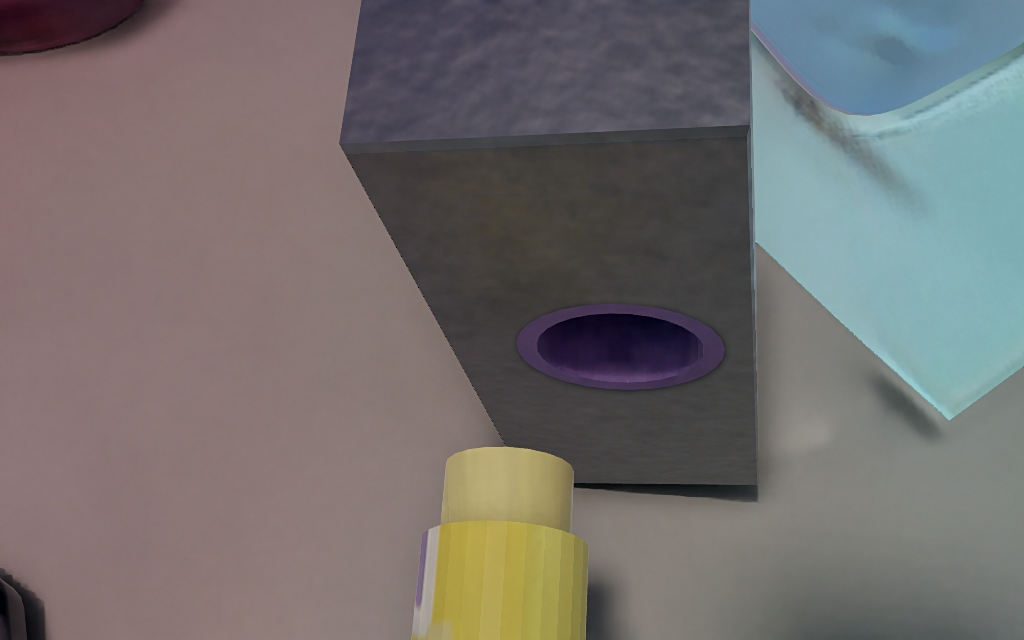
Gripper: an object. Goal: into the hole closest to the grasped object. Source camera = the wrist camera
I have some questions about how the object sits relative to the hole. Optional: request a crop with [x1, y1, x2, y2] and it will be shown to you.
[260, 50, 850, 640]
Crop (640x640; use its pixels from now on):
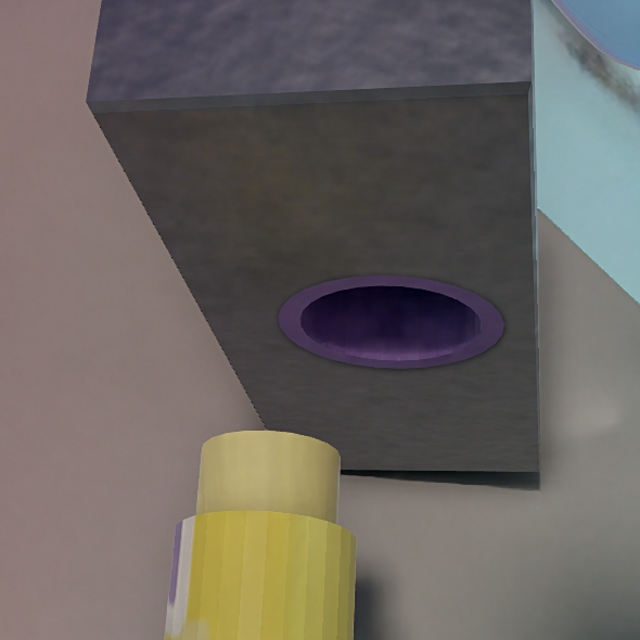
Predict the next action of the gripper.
Shift the object 13 mm to the right and 3 mm nearer to the camera. Then guide it straight in.
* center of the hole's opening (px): [390, 325]
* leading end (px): [270, 453]
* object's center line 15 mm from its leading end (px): [262, 581]
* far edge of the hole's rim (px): [385, 360]
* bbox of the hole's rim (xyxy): [300, 285, 481, 360]
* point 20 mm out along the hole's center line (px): [384, 485]
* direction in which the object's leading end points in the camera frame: [0.06, -0.90, 0.43]
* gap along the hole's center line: 16 mm
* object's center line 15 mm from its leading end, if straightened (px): [261, 581]
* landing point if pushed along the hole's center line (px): [280, 327]
